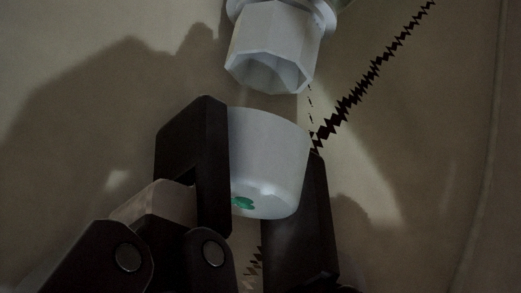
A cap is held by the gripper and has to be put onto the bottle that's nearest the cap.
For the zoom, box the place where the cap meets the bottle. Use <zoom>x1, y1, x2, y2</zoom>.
<zoom>200, 10, 450, 260</zoom>
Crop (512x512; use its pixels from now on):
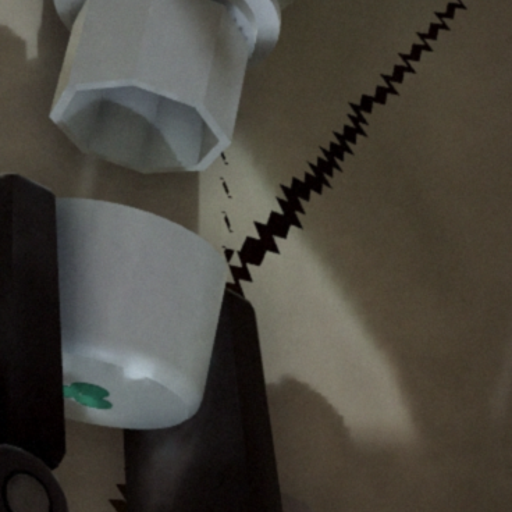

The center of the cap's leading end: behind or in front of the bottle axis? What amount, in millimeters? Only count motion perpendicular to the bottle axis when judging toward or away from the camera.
behind, 2.5 mm
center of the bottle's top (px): [138, 129]
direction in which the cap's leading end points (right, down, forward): [0.21, -0.90, 0.38]
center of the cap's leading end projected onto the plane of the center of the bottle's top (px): [140, 139]
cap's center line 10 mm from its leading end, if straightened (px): [97, 325]

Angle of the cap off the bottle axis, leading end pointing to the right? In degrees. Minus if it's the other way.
0
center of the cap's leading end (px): [113, 254]
